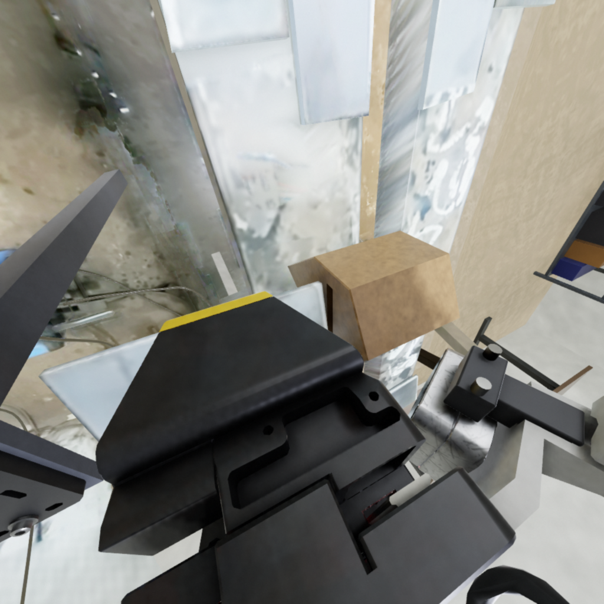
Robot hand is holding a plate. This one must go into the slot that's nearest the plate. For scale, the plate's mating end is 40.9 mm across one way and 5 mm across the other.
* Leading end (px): (325, 314)
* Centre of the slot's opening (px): (329, 316)
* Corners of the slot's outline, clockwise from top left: (326, 283), (332, 289), (332, 345), (327, 338)
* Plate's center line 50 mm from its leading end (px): (240, 346)
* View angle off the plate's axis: 70°
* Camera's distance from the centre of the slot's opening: 13.7 cm
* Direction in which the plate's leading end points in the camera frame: [0.91, -0.32, 0.28]
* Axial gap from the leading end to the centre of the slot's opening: 1.3 mm
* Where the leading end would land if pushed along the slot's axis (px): (327, 313)
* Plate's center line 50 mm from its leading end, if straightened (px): (240, 346)

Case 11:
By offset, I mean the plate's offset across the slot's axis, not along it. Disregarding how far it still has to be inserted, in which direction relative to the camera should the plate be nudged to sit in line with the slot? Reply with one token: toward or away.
toward

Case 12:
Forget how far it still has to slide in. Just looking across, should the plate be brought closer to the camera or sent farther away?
closer

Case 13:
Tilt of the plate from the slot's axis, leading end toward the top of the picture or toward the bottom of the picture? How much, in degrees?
0°

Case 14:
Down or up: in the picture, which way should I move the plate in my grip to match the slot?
down

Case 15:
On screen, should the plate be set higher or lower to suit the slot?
lower

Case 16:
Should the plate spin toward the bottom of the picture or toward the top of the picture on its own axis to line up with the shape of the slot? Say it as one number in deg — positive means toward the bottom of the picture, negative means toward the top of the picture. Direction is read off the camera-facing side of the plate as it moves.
14

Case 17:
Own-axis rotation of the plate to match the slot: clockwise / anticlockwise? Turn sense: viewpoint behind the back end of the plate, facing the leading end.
Clockwise

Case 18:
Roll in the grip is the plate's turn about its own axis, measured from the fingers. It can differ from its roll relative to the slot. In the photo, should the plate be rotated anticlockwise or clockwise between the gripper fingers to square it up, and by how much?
It should be rotated 17° clockwise between the fingers.
